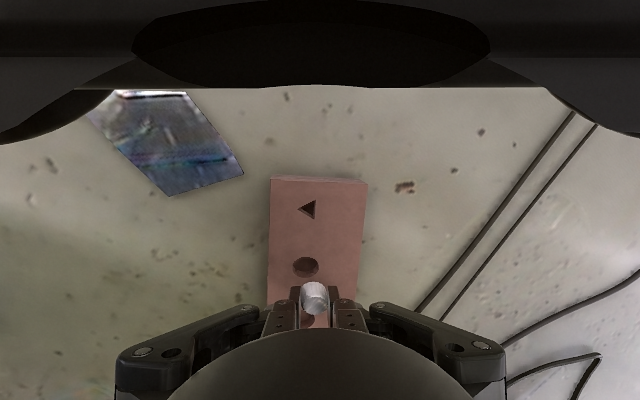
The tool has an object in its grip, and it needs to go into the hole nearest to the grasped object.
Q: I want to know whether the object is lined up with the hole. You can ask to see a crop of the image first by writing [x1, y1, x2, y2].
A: [270, 230, 370, 330]
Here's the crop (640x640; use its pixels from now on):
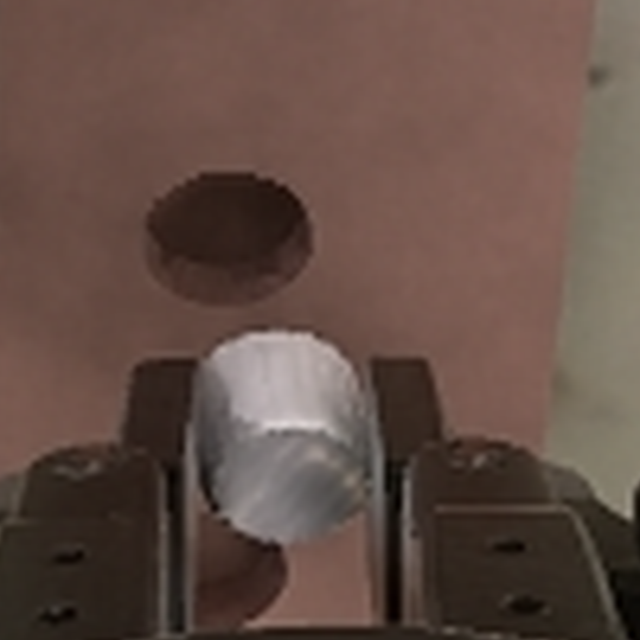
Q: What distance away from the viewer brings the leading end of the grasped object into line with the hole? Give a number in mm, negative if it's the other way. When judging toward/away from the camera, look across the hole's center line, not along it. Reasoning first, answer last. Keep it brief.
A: Leading end at (273,397), hole at (226,240)
Gap along the axis ≈ 17.1 mm
Pushed straight in, it lands at (261,314)
Its miss has a component of 78.5 px away from the viewer
Scale that way ≈ 7.57 px/mm
Offset = 78.5 / 7.57 = 10.4 mm
Final answer: -10.4
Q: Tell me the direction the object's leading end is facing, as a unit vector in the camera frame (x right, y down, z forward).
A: [-0.11, -0.18, 0.98]
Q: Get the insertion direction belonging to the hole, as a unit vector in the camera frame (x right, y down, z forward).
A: [-0.12, -0.23, 0.97]
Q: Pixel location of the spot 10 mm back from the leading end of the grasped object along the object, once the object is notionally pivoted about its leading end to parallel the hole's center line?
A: (282,453)
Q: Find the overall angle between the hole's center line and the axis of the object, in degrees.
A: 2
